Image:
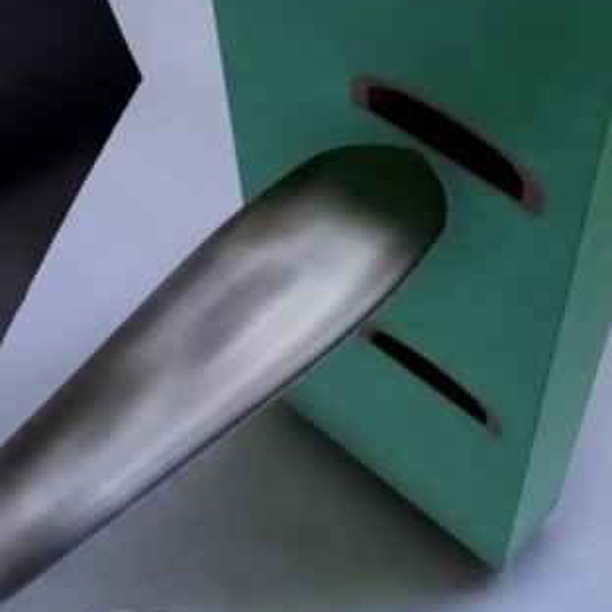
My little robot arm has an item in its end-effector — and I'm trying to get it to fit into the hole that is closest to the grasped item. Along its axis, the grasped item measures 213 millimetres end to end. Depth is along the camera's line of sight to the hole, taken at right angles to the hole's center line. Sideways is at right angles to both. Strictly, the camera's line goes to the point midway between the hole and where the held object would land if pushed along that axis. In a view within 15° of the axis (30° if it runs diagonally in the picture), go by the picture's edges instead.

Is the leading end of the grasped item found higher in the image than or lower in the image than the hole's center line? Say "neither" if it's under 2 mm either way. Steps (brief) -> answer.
Leading end at x=415, y=154, hole at x=442, y=134
Gap along the axis ≈ 5.1 mm
Pushed straight in, it lands at x=440, y=131
Its miss has a component of 3.8 px toward the top of the picture
Scale that way ≈ 7.91 px/mm
Offset = 3.8 / 7.91 = 0.5 mm
Answer: neither

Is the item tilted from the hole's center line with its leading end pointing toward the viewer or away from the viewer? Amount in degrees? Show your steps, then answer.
If it were straight, the item would be seen about 59° from end-on
It's seen about 50° from end-on
Its tail end leans 59 - 50 = 9° toward the viewer, so its leading end points away from the viewer
Answer: away, 9 degrees

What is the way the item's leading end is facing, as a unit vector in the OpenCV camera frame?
[0.61, -0.55, 0.57]

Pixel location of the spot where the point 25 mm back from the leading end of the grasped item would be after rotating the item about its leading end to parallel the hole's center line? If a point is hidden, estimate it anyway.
x=277, y=281
